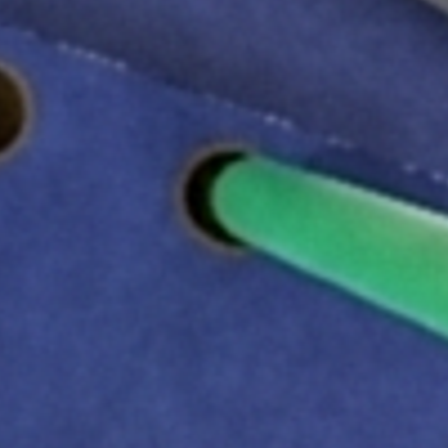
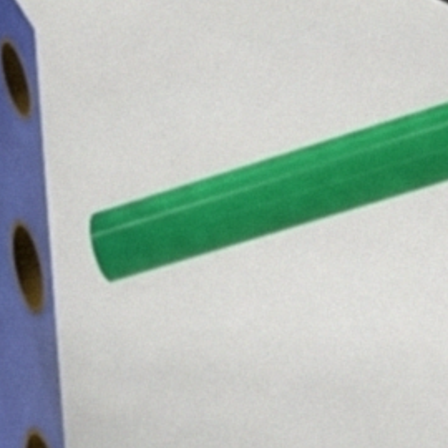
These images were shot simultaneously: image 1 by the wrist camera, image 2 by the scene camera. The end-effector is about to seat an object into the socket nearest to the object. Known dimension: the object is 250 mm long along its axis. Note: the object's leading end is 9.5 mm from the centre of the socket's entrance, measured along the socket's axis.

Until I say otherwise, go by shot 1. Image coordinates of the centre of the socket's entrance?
(233, 198)

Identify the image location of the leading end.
(256, 199)

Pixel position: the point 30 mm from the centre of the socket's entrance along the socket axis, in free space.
(317, 201)

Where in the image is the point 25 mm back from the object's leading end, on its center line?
(320, 225)

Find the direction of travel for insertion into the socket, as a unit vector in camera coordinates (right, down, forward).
[-0.33, 0.12, 0.94]

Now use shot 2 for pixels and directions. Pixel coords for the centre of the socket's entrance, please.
(28, 267)

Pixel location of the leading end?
(103, 247)

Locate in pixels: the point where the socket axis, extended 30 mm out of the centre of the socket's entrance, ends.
(274, 208)

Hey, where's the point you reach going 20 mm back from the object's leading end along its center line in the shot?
(264, 200)

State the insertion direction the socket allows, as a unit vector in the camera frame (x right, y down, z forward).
[-0.96, 0.21, 0.21]

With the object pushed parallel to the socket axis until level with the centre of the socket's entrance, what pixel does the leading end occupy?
(27, 265)

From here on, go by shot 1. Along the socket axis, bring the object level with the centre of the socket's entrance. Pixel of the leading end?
(232, 198)

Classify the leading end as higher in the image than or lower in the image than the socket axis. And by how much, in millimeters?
0.0 mm

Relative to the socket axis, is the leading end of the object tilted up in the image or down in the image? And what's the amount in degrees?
5 degrees up

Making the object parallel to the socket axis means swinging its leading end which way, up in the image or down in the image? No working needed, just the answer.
Down

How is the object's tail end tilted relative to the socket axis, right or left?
Left

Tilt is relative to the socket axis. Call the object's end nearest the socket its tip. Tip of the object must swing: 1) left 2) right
1
